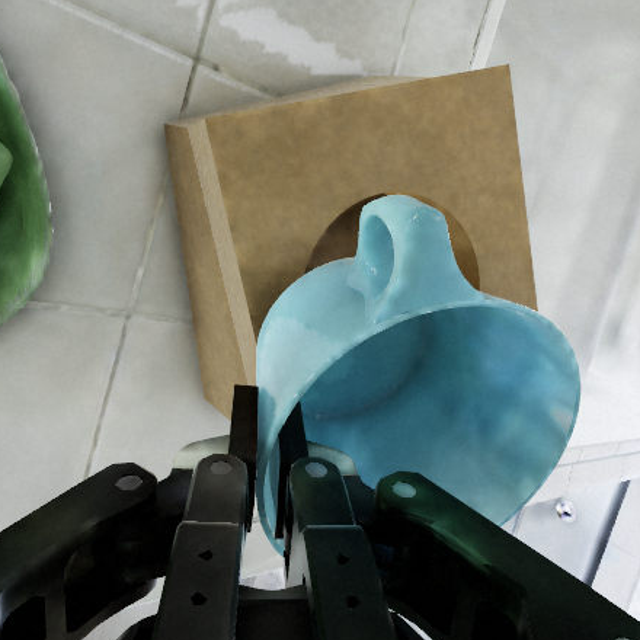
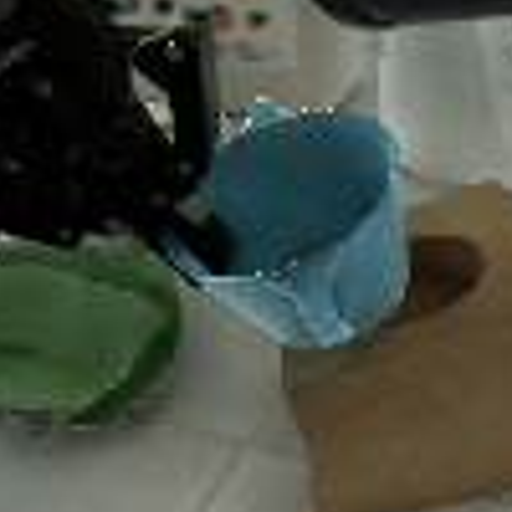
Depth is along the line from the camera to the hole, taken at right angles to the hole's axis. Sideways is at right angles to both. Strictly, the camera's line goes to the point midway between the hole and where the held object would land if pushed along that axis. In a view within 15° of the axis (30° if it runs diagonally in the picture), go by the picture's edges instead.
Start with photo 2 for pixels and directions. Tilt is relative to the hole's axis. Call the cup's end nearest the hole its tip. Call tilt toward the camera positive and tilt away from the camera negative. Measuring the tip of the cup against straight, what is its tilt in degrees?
-17.3°
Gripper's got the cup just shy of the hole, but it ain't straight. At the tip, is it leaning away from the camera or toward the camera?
Away
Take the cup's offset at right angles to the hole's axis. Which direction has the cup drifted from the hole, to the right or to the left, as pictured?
It has drifted to the left.
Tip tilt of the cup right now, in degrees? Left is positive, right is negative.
-6.3°
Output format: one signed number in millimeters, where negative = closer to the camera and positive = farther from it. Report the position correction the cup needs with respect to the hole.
6.0
